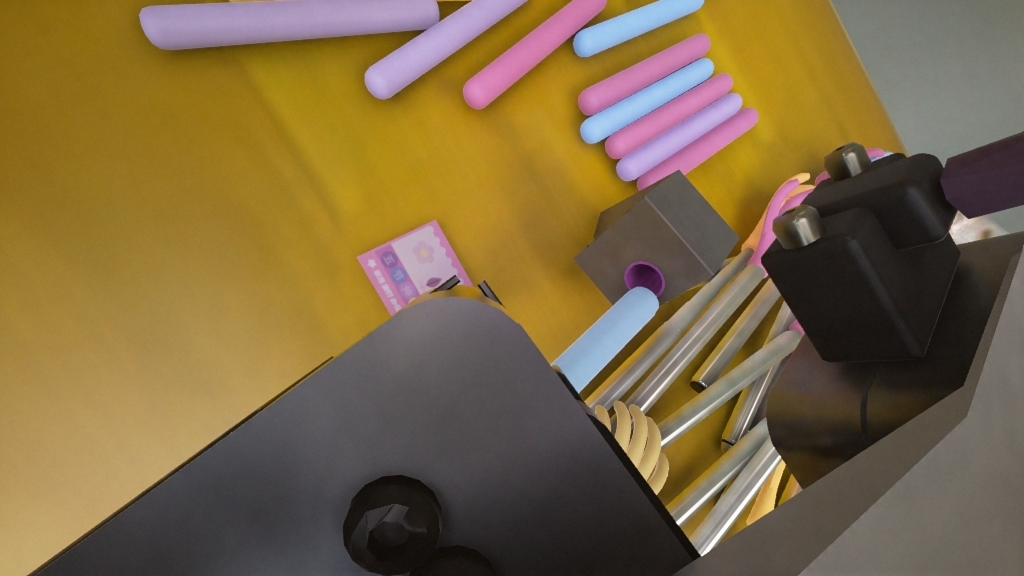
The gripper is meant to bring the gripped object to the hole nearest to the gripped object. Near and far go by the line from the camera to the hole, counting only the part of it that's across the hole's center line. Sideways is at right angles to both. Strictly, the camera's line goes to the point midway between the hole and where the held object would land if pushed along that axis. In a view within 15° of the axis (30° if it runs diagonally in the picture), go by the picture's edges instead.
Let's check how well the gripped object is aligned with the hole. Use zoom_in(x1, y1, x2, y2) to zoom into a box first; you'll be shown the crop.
zoom_in(540, 240, 690, 390)
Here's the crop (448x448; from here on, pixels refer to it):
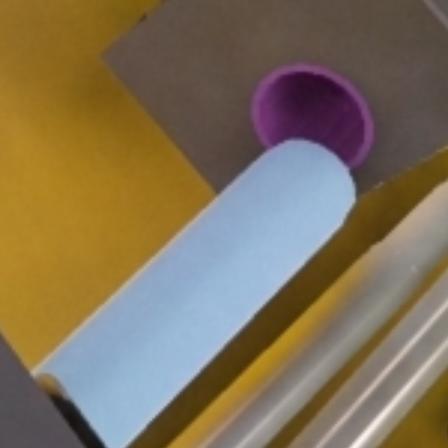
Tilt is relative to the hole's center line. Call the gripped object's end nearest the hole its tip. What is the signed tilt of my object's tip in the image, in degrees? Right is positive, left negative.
3°
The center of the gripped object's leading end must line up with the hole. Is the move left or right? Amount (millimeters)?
left, 5 mm
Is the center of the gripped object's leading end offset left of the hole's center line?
no
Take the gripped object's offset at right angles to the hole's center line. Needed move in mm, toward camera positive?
2 mm
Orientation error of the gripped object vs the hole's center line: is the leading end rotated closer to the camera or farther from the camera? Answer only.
closer
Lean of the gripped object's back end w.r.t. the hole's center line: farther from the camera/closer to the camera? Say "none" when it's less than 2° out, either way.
farther
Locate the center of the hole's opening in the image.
(310, 121)
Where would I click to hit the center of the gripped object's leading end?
(317, 173)
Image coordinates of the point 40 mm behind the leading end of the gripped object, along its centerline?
(108, 379)
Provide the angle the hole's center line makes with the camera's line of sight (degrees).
36°
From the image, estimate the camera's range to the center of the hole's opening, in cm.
17.0 cm
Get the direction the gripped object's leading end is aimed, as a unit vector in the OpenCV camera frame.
[0.72, -0.57, 0.40]
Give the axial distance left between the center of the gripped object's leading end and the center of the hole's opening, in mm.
5 mm
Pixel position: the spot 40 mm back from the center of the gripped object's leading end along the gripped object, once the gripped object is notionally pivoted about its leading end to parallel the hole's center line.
(165, 351)
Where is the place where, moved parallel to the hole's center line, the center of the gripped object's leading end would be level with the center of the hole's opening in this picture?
(333, 154)
